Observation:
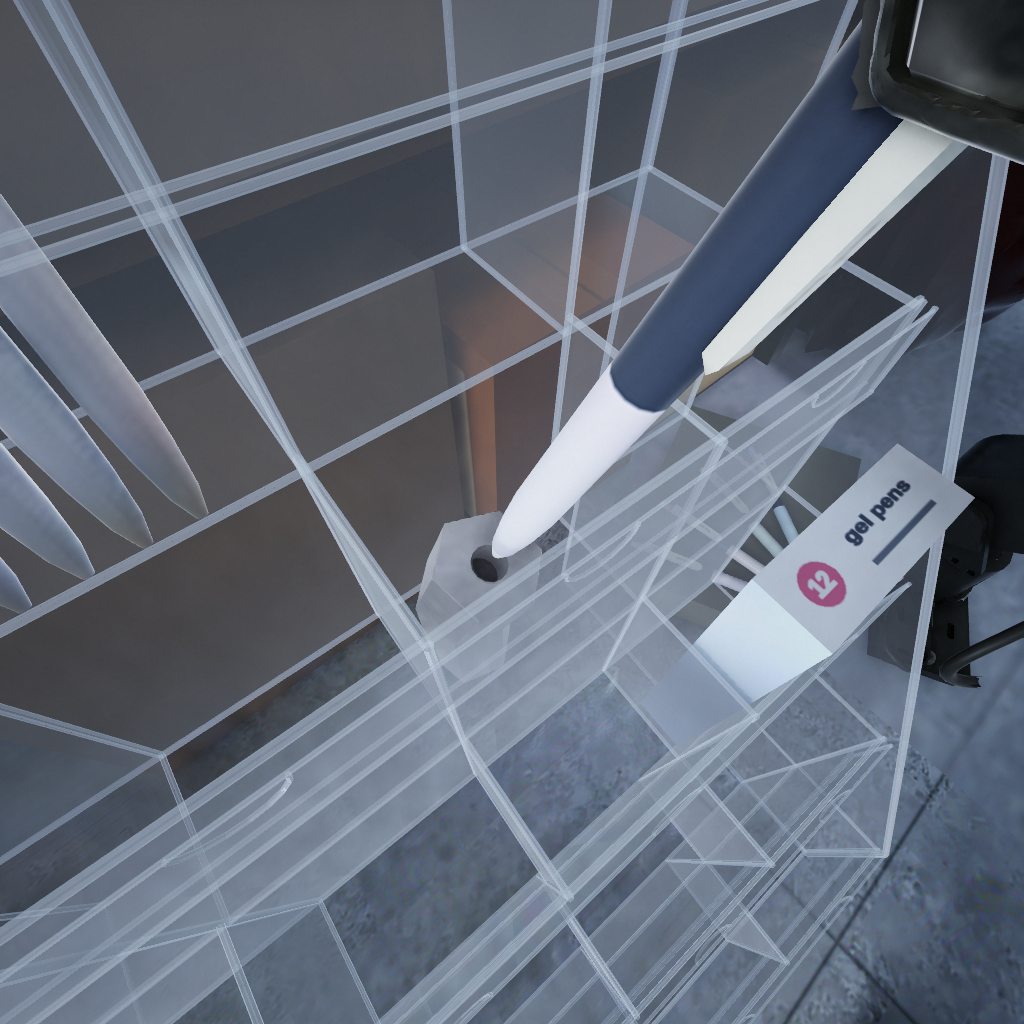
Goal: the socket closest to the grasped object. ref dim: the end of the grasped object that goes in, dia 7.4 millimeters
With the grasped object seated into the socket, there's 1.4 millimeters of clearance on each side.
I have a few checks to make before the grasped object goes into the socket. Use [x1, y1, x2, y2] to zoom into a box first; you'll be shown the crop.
[450, 500, 550, 600]
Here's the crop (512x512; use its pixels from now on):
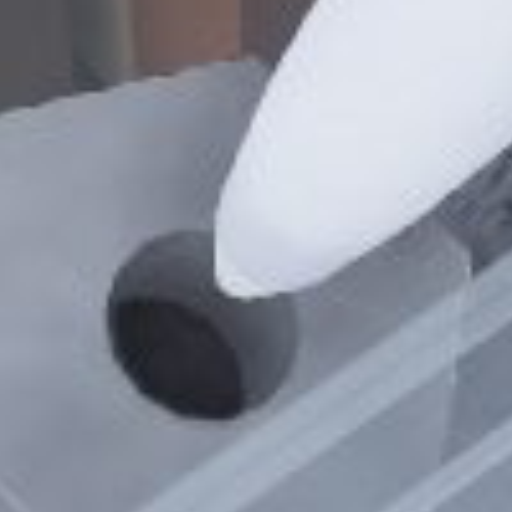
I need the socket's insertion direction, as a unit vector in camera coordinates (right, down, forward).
[-0.29, 0.39, 0.87]
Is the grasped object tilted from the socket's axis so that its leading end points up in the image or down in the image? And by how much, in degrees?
1 degree down
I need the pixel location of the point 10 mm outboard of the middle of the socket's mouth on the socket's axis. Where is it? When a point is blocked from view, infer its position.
[257, 257]
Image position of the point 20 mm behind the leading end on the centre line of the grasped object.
[368, 120]
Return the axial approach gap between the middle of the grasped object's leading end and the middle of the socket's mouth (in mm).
1.2
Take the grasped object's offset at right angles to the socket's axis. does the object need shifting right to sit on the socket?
no
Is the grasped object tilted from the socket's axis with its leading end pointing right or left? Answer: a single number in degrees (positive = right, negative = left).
-1
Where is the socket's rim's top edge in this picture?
[205, 228]
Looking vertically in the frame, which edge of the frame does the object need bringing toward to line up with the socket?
The bottom edge
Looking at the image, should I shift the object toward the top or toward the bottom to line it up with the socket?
Shift it toward the bottom of the image.
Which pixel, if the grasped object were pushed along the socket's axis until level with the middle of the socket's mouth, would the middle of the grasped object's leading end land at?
[233, 282]
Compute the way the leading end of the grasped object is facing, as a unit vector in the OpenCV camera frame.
[-0.31, 0.40, 0.86]
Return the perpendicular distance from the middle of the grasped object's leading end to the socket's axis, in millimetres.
2.8
